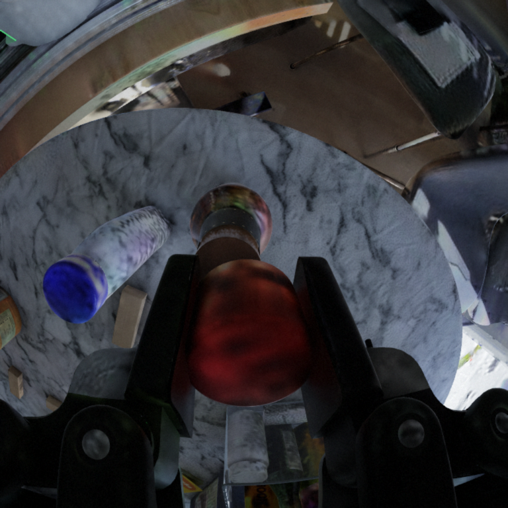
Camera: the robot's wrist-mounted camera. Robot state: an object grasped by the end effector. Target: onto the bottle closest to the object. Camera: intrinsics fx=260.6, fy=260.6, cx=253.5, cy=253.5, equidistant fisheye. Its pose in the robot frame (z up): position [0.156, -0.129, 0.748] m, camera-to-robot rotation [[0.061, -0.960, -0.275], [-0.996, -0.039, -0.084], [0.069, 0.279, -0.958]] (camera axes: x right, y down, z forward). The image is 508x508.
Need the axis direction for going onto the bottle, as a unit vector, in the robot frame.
[0.00, 0.00, -1.00]

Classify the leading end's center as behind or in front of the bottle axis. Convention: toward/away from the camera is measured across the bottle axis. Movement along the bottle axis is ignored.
Behind

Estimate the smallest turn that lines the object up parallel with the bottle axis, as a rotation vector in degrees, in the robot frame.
[-1, 6, 0]

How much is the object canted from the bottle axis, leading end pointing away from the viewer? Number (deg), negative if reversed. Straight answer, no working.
-6

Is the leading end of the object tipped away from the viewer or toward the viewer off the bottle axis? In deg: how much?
6° toward

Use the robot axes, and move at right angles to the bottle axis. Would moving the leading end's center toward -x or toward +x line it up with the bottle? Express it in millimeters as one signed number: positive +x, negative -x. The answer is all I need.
3.5
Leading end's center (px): (245, 306)
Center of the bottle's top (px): (226, 272)
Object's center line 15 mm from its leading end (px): (248, 348)
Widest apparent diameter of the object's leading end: 103 px
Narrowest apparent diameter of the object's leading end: 86 px
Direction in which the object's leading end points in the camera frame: [-0.08, -0.38, 0.92]
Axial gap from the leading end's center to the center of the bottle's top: 14.6 mm
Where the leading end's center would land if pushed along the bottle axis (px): (243, 284)
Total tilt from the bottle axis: 6°
